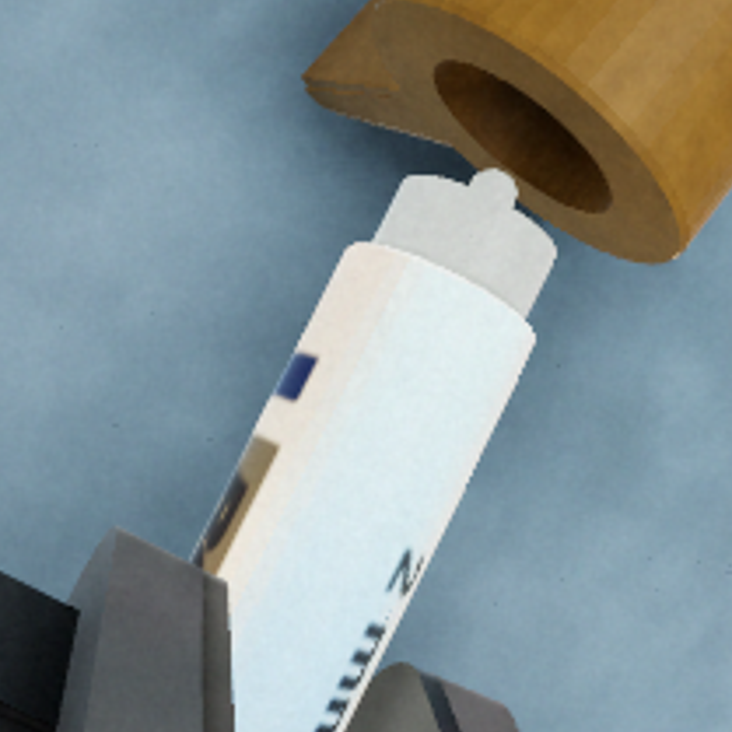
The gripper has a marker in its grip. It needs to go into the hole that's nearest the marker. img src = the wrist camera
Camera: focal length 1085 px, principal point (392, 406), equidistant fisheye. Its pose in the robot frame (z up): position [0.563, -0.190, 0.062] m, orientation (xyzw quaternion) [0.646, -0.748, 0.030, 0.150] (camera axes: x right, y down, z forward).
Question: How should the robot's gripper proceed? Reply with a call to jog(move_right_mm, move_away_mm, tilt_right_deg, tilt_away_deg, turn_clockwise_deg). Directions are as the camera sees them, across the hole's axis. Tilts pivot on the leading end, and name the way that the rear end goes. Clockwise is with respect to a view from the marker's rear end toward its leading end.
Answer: jog(-0.5, 0.0, -12, 4, 0)

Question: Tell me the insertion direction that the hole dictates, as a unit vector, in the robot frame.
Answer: [0.67, -0.74, 0.00]

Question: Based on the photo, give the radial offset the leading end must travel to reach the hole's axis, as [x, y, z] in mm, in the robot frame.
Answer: [0.4, 0.3, -0.1]
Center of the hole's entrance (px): (520, 138)
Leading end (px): (502, 172)
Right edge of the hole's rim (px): (607, 210)
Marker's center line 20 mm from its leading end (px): (364, 450)
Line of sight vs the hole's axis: 72°
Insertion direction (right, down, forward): [0.63, -0.78, 0.05]
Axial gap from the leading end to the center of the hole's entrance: 3 mm
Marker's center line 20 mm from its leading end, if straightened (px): (305, 413)
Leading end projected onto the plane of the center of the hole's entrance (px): (526, 143)
